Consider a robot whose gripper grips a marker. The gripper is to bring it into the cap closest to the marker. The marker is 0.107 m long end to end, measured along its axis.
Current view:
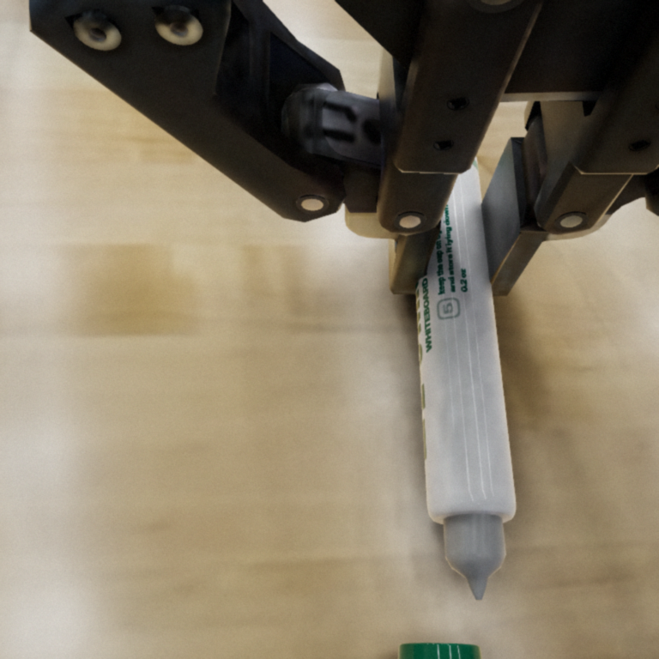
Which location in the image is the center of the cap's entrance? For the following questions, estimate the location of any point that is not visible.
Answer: (439, 645)

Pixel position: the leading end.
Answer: (478, 600)

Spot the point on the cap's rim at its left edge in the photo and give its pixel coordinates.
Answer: (402, 644)

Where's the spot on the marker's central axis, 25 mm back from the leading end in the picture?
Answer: (468, 470)

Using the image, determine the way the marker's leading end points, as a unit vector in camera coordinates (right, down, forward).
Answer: [-0.01, 0.89, -0.46]

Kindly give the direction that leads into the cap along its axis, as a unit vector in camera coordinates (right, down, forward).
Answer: [-0.02, 0.88, -0.47]

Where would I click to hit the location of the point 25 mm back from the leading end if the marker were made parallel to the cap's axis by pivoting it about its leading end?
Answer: (469, 470)

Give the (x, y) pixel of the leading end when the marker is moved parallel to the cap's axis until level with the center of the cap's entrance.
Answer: (482, 645)

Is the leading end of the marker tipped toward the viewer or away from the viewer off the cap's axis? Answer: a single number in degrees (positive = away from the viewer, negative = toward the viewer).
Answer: 1

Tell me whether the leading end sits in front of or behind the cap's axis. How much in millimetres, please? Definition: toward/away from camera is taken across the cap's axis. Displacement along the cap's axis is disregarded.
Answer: Can't tell exactly from this view: somewhere between 6.0 mm in front and 8.0 mm behind. A closer look or another angle would help.

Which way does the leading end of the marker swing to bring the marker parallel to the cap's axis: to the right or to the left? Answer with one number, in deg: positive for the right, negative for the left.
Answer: 0

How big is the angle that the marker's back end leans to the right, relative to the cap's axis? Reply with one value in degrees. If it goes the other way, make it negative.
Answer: 0

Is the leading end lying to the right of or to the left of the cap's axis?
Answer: Right

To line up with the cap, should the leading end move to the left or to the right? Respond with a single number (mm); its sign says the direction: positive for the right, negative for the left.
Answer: -7.9
